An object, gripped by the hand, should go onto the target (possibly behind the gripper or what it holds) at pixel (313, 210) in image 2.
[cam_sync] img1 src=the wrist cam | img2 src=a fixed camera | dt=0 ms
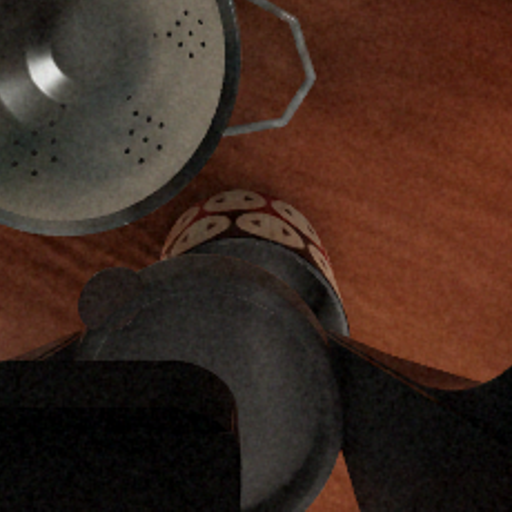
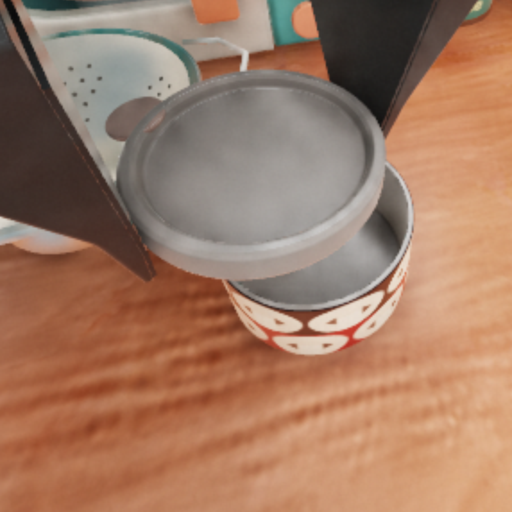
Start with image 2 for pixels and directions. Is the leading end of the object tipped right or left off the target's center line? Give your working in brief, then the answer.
Leading end at (261, 166)
10 mm back along its center line: (258, 140)
If it were straight, that would be at (255, 141)
The difference has a component of 2.9 px right
At about 4.01 px/mm, that's 2.9 / 4.01 = 0.7 mm
Its rear end leans asin(0.7 / 10) = 4° that way, so its leading end points left
Answer: left
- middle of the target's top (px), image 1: (245, 340)
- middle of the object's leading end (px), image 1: (203, 381)
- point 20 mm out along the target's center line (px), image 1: (245, 401)
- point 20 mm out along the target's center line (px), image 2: (308, 168)
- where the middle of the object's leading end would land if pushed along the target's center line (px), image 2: (272, 214)
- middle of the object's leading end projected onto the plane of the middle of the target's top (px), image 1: (210, 316)

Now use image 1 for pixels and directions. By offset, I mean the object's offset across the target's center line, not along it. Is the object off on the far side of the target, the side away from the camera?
No

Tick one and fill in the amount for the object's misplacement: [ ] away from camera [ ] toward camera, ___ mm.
Toward camera, 6.0 mm
